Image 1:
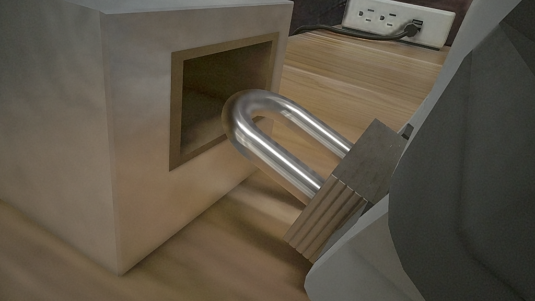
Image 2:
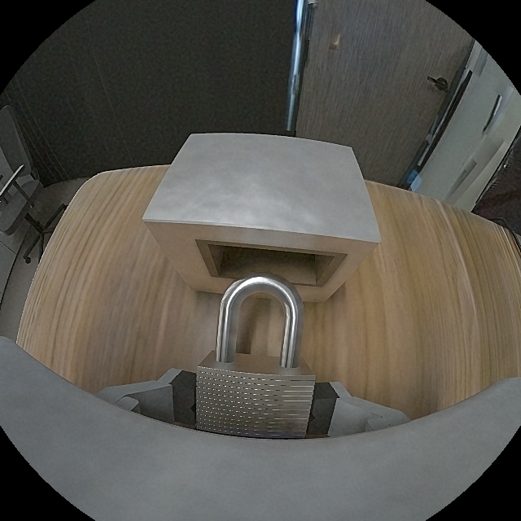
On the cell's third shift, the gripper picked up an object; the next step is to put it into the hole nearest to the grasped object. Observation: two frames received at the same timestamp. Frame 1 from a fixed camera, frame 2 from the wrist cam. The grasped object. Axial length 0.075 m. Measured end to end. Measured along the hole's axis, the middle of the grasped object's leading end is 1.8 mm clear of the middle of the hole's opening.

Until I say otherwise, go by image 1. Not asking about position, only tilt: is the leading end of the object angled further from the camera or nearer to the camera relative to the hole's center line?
Nearer
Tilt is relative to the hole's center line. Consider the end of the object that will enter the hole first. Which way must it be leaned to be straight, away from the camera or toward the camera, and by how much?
Away from the camera, 8°
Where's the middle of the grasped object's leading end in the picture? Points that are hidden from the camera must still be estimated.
(233, 96)
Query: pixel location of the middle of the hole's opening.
(231, 92)
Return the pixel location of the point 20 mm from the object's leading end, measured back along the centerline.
(286, 137)
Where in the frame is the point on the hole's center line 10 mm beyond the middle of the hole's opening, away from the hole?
(259, 102)
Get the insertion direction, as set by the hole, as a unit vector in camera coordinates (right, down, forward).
[-0.86, -0.34, 0.37]
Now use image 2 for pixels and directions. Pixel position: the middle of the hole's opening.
(269, 267)
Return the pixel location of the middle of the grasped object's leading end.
(264, 271)
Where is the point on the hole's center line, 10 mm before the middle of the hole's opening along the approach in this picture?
(267, 291)
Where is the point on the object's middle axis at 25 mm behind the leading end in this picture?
(259, 335)
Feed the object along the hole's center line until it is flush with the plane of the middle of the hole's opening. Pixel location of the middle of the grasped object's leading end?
(265, 267)
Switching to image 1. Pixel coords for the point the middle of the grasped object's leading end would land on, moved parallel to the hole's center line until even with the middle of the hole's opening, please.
(228, 95)
